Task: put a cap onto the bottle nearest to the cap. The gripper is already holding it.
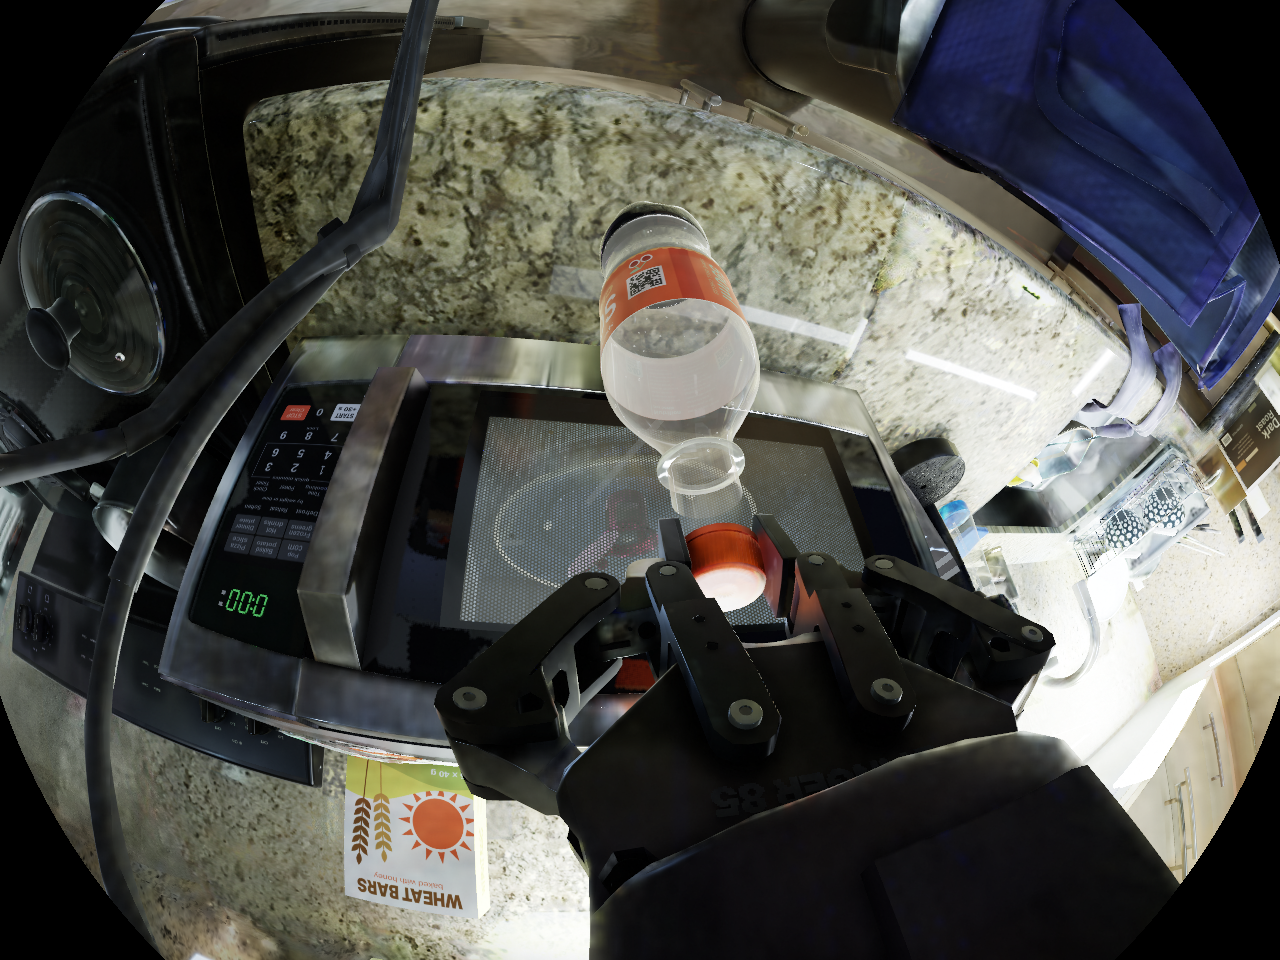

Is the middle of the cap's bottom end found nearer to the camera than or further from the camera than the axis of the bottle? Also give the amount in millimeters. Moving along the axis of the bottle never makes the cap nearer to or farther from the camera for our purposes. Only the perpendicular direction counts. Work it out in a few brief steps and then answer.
Leading end at x=718, y=551, bottle at x=701, y=469
Gap along the axis ≈ 29.2 mm
Pushed straight on, it lands at x=705, y=483
Its miss has a component of 14.6 px further from the camera
Scale that way ≈ 1.56 px/mm
Offset = 14.6 / 1.56 = 9.4 mm
Final answer: further, 9.4 mm
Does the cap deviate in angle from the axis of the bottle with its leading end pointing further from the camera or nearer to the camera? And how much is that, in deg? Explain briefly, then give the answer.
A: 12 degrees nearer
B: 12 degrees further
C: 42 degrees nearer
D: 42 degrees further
Leading end at x=718, y=551
10 mm back along its center line: x=721, y=574
If it were straight, that would be at x=722, y=576
The difference has a component of 2.4 px nearer to the camera
At about 1.17 px/mm, that's 2.4 / 1.17 = 2.1 mm
Its back end leans asin(2.1 / 10) = 12° that way, so its leading end points further from the camera
Final answer: B
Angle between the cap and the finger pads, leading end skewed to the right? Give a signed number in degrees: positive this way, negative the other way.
1
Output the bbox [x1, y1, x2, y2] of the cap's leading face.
[676, 522, 759, 576]
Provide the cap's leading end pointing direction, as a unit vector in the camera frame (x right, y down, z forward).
[-0.01, -0.67, 0.74]
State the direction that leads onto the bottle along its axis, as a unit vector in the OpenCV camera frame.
[-0.08, -0.80, 0.60]
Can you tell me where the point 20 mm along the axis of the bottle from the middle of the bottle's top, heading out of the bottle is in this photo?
x=710, y=515
